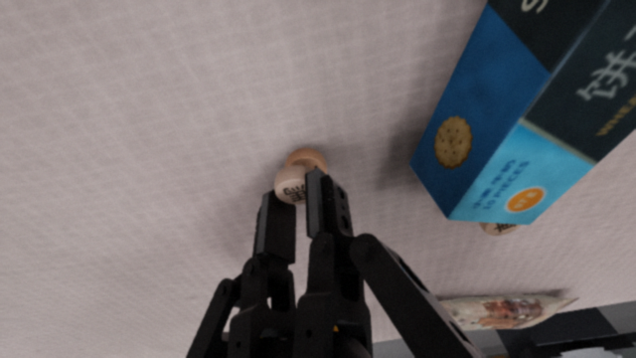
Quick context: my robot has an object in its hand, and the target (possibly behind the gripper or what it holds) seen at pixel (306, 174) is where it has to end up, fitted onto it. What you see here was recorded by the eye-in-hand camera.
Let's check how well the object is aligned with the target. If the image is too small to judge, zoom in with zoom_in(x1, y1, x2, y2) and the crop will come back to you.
zoom_in(260, 110, 360, 210)
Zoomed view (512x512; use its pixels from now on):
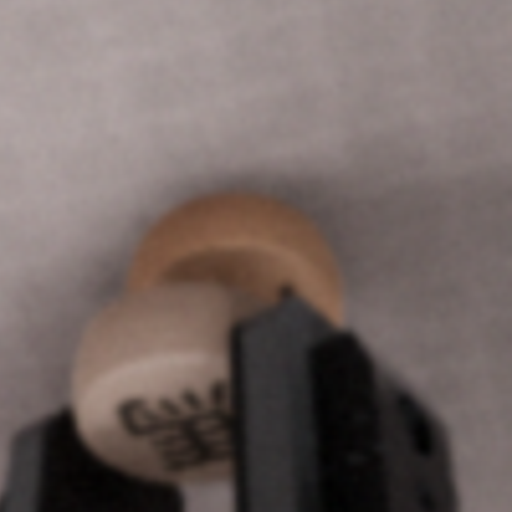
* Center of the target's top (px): (235, 329)
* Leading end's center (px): (191, 349)
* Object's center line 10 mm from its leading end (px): (190, 423)
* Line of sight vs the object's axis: 52°
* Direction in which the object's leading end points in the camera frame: [-0.05, -0.79, 0.61]
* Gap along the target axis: 4.2 mm
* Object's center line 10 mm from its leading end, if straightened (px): (191, 411)
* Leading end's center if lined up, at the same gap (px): (237, 353)
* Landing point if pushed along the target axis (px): (190, 325)

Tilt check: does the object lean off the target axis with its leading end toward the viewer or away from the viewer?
Toward

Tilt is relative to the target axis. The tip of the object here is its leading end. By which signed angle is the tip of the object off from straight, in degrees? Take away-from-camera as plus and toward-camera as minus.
-11°

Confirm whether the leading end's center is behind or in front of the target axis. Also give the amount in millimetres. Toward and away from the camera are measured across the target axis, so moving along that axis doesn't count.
0.7 mm in front

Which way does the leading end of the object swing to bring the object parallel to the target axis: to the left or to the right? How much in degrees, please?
1° left
